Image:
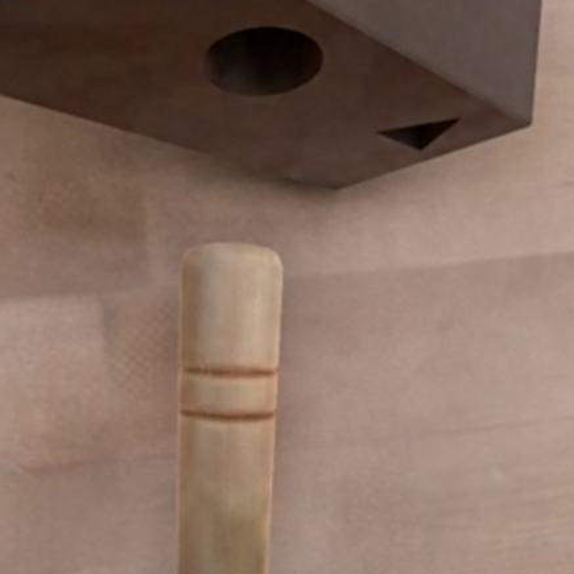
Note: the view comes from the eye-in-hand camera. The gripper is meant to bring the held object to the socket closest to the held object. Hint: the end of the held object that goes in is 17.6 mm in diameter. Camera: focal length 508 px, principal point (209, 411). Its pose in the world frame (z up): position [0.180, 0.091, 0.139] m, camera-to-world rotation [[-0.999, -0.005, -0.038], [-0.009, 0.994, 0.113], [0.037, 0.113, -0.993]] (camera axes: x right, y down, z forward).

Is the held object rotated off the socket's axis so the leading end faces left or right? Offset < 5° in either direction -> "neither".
neither

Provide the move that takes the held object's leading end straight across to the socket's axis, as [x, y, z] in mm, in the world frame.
[-3.6, 0.0, 5.4]

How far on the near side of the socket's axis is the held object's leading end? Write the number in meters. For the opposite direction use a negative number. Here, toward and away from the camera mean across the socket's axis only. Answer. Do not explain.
-0.0051

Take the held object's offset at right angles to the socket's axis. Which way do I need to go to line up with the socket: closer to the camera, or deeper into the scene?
Closer to the camera.

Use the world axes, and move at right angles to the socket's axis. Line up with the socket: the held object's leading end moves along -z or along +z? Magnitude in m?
+z, 0.0054 m

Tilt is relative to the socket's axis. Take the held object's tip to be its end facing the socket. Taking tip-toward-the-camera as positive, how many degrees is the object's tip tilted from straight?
5 degrees

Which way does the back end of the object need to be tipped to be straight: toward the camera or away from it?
The back end needs to be tipped toward the camera.

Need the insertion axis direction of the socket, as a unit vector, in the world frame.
[-0.01, -1.00, 0.00]

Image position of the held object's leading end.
(231, 245)

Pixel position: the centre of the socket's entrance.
(261, 65)

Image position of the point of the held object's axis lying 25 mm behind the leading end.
(227, 394)

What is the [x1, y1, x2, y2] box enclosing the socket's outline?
[200, 26, 323, 96]

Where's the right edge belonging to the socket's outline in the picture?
(323, 64)

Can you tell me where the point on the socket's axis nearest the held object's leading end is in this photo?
(257, 239)

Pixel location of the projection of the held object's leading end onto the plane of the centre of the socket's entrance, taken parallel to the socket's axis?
(234, 83)
